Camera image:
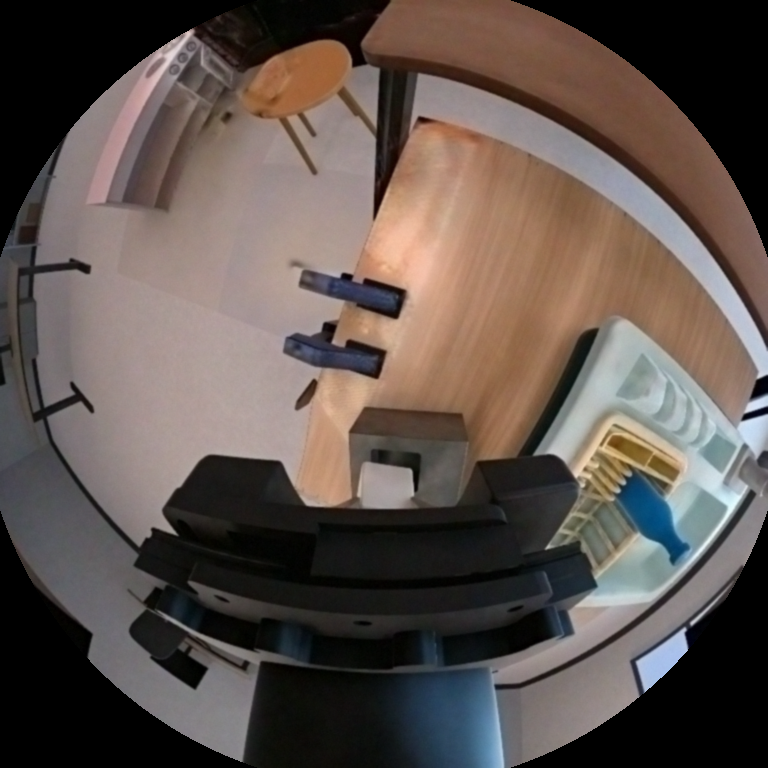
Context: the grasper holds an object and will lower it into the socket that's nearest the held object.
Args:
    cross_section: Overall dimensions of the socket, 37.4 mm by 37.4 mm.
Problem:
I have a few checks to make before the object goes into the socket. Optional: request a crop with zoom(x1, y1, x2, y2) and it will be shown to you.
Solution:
zoom(330, 430, 460, 560)
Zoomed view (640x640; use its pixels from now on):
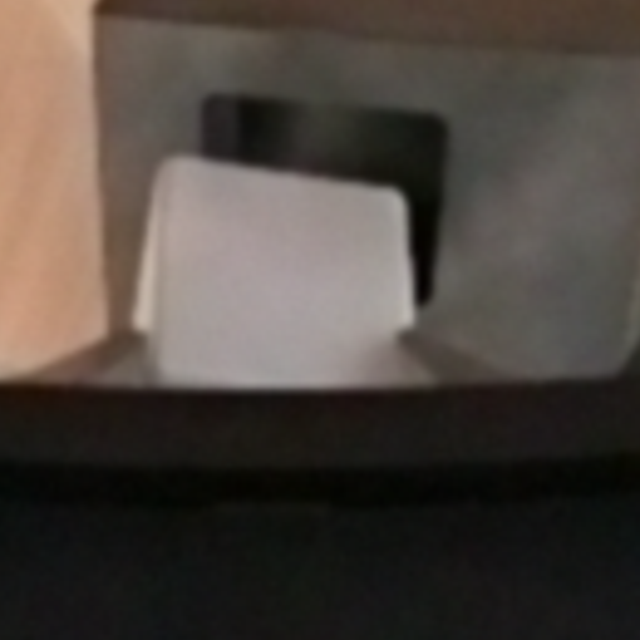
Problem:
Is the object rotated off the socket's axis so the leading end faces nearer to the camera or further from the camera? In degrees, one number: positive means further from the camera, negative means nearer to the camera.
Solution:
+14
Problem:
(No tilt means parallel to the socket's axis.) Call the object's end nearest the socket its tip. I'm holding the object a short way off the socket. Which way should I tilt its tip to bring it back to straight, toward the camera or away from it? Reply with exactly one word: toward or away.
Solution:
toward
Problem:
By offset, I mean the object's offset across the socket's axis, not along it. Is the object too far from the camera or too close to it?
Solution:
Too far from the camera, by 4.0 mm.
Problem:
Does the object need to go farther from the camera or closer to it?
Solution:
Closer to the camera, by 4.0 mm.
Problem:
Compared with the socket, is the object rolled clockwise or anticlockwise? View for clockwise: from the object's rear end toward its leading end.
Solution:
Clockwise
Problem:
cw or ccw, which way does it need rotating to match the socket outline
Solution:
ccw
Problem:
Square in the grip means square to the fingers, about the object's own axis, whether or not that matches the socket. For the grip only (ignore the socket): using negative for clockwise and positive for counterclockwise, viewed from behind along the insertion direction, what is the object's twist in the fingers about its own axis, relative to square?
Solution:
-10°
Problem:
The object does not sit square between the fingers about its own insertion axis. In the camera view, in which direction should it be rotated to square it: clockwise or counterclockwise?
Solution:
Counterclockwise
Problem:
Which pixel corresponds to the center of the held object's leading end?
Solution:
[264, 280]
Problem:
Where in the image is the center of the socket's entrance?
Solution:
[319, 205]
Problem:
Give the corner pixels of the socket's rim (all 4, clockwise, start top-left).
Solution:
[200, 91], [449, 113], [431, 309], [202, 285]
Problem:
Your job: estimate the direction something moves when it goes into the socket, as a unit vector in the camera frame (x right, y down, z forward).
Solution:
[0.17, -0.29, 0.94]
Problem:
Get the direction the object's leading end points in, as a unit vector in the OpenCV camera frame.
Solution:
[0.00, -0.08, 1.00]
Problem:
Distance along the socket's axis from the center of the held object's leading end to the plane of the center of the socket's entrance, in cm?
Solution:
1.64 cm
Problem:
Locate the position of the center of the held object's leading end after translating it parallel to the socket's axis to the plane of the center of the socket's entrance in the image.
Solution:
[281, 217]
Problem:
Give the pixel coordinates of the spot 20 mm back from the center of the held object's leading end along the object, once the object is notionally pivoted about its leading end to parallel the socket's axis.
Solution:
[239, 368]
